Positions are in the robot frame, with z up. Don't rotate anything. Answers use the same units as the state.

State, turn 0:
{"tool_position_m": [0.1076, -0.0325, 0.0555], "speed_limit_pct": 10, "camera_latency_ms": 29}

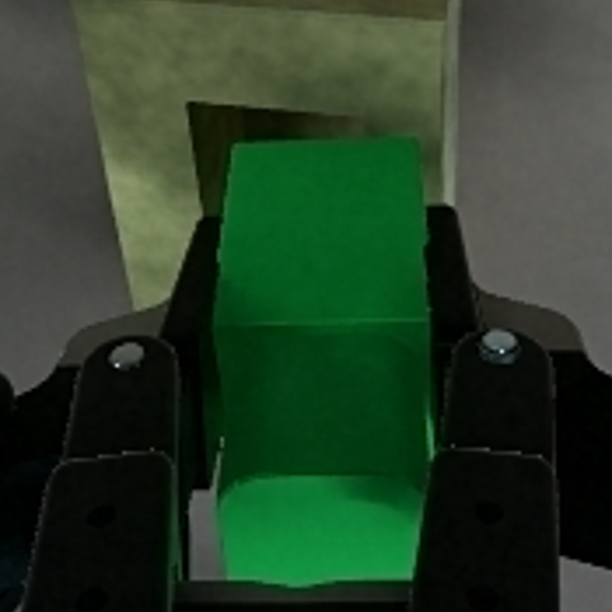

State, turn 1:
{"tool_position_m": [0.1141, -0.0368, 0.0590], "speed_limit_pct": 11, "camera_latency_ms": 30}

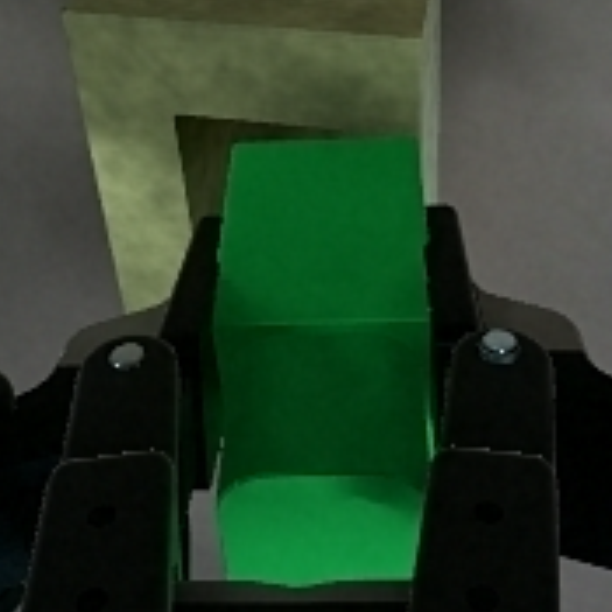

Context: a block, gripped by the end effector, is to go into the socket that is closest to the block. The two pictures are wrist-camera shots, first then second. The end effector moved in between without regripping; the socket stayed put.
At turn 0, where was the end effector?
[0.1076, -0.0325, 0.0555]

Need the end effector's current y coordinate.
-0.0368 m
